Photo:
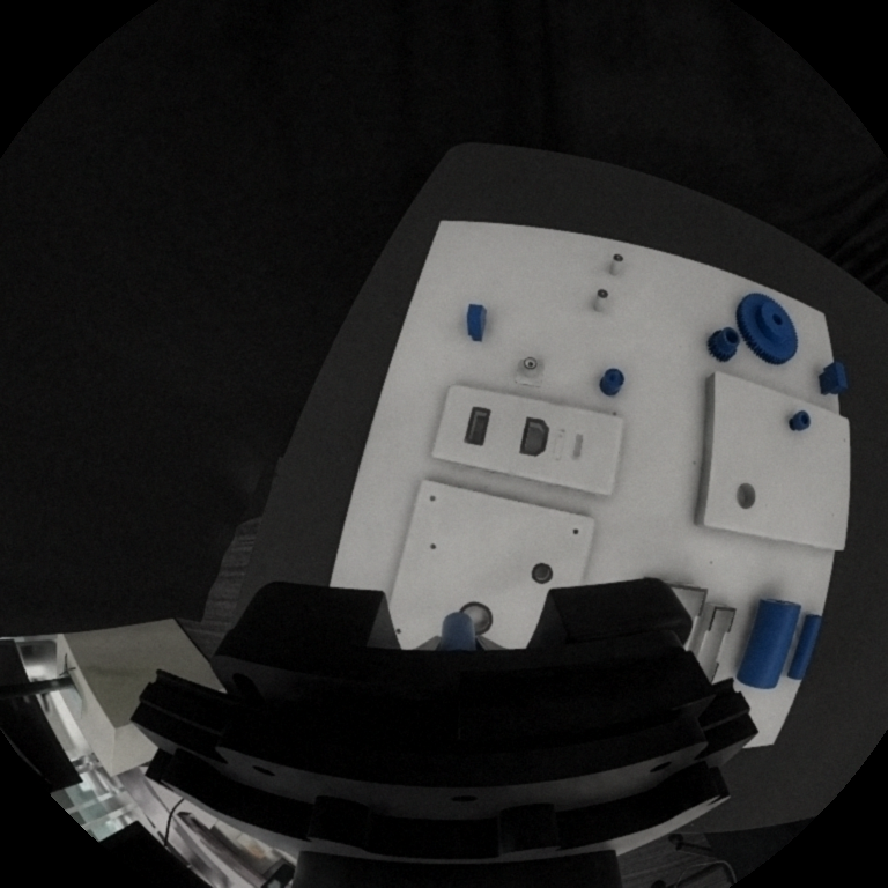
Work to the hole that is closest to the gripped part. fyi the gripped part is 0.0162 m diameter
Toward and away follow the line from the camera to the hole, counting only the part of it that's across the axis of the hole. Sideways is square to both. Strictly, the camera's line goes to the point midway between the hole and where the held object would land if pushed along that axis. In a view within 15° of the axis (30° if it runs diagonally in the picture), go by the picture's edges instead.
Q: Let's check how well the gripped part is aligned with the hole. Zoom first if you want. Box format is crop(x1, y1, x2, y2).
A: crop(400, 550, 520, 670)
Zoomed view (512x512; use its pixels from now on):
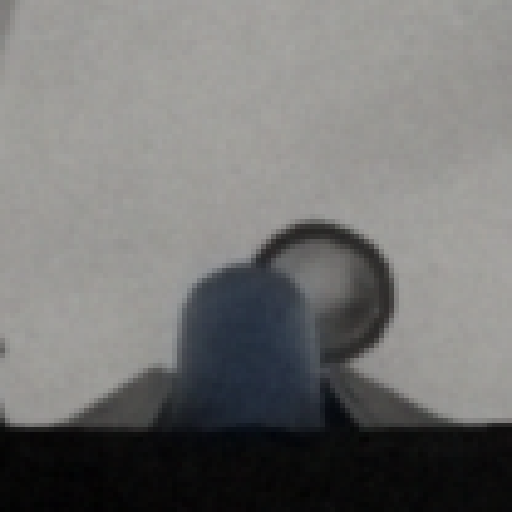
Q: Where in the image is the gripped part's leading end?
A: (246, 324)
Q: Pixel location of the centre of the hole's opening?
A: (319, 296)
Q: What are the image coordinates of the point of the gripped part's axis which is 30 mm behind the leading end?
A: (248, 420)
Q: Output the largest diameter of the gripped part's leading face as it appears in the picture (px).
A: 134 px
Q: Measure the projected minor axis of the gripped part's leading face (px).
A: 121 px
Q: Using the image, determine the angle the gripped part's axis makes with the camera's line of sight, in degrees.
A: 20°
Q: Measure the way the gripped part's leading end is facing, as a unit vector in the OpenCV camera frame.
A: [0.03, 0.15, 0.99]
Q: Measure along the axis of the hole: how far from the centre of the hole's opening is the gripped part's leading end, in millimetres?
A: Unclear from this far: about 31 to 56 mm. A closer look would help.
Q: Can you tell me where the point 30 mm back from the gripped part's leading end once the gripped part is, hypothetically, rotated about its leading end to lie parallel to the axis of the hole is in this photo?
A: (198, 399)
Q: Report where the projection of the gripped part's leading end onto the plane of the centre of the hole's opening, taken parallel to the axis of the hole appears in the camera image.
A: (287, 258)
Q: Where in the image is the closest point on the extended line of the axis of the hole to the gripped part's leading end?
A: (283, 368)
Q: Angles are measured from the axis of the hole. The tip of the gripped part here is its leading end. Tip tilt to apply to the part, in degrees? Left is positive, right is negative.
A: -11°
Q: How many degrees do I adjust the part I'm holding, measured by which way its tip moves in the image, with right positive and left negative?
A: 11°
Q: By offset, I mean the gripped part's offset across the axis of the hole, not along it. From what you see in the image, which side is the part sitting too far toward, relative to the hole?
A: The left
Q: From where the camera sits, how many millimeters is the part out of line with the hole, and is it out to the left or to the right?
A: 6.7 mm, to the left
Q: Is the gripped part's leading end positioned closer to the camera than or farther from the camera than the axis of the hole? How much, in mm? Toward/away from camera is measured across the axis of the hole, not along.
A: Closer, 2.9 mm
